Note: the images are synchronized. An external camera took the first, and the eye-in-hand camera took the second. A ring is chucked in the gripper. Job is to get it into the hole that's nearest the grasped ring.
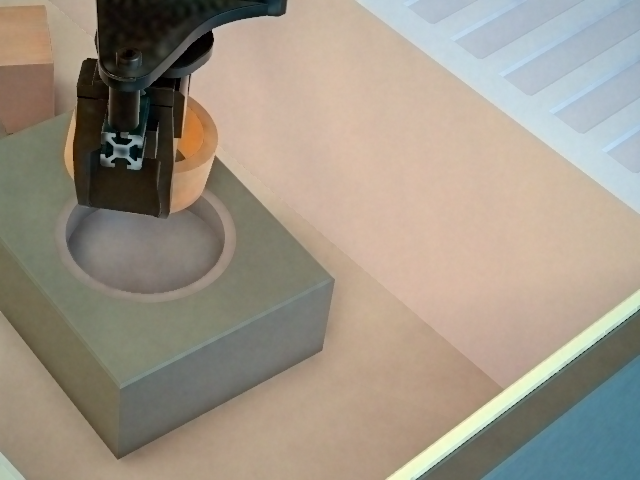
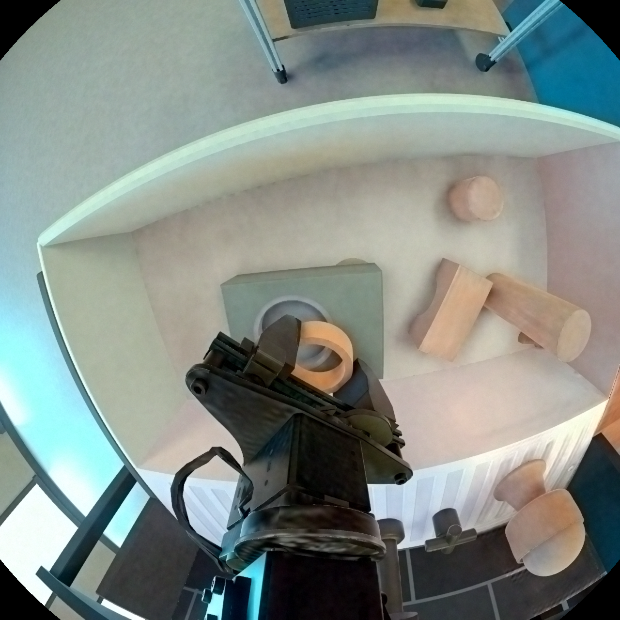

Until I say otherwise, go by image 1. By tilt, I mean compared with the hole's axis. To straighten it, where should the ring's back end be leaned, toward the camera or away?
It should be leaned toward the camera.

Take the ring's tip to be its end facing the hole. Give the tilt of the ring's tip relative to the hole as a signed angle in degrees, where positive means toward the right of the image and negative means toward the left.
-10°

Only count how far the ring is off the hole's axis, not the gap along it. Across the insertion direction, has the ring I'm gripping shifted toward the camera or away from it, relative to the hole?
It has shifted away from the camera.

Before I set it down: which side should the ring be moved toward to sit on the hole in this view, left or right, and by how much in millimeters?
Right, 3.6 millimeters

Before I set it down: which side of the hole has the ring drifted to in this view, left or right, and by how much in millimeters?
Left, 3.6 millimeters
